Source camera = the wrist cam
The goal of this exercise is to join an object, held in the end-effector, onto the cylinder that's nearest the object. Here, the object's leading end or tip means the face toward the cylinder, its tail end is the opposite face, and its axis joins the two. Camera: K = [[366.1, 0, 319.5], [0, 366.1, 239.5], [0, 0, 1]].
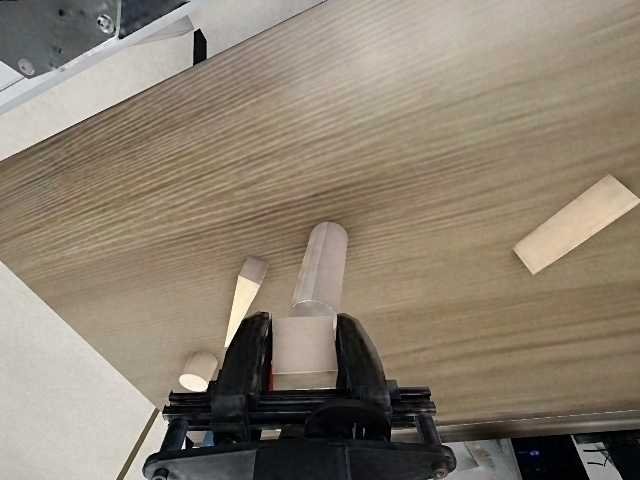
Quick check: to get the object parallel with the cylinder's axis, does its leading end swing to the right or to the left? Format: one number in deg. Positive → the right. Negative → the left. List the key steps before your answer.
Leading end at x=301, y=350
20 mm back along its center line: x=303, y=386
If it were straight, that would be at x=294, y=382
The difference has a component of 9.5 px to the right
At about 2.01 px/mm, that's 9.5 / 2.01 = 4.7 mm
Its tail end leans asin(4.7 / 20) = 14° that way, so its leading end points to the left
So: 14
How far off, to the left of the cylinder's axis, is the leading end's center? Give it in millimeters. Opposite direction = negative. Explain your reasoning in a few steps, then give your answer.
Leading end at x=301, y=350, cylinder at x=313, y=319
Gap along the axis ≈ 23.3 mm
Pushed straight on, it lands at x=308, y=319
Its miss has a component of 4.8 px to the left
Scale that way ≈ 1.68 px/mm
Offset = 4.8 / 1.68 = 2.9 mm
So: 2.9
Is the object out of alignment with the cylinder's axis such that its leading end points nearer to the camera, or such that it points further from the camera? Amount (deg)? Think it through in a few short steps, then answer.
If it were straight, the object would be seen about 51° from end-on
It's seen about 59° from end-on
Its tail end leans 59 - 51 = 8° further from the camera, so its leading end points nearer to the camera
So: 8° nearer
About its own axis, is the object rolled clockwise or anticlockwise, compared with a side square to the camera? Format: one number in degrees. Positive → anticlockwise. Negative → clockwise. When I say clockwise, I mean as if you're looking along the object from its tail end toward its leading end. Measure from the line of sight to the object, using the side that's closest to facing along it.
-3
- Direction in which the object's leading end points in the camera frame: [-0.08, -0.67, 0.73]
